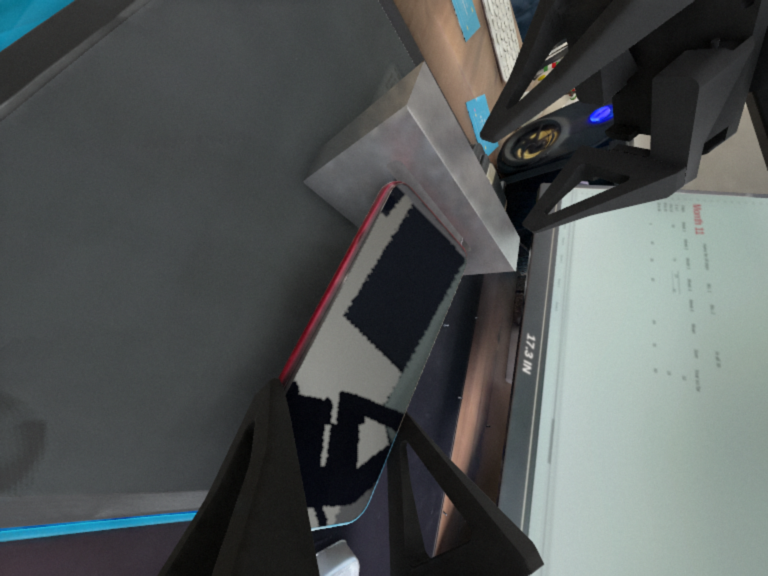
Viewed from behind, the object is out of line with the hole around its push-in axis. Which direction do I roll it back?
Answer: Clockwise
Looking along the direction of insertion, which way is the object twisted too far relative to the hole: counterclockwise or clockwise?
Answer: counterclockwise
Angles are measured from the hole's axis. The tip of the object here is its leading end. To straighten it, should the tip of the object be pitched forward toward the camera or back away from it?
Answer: The tip should be pitched back away from the camera.
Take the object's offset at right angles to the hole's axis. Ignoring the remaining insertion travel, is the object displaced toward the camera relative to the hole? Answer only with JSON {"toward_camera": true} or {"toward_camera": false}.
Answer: {"toward_camera": false}
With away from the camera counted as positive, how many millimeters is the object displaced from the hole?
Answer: 2.5 mm
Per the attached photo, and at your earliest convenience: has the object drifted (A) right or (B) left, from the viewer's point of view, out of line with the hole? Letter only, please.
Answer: A
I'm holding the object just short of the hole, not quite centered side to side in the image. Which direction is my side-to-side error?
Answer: Rightward.
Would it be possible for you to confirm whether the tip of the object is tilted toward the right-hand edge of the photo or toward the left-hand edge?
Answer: It is tilted toward the right-hand edge.
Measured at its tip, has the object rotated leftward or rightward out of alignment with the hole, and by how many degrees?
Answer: Rightward, 8°
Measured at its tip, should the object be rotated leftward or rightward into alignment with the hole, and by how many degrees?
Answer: Leftward, 8°
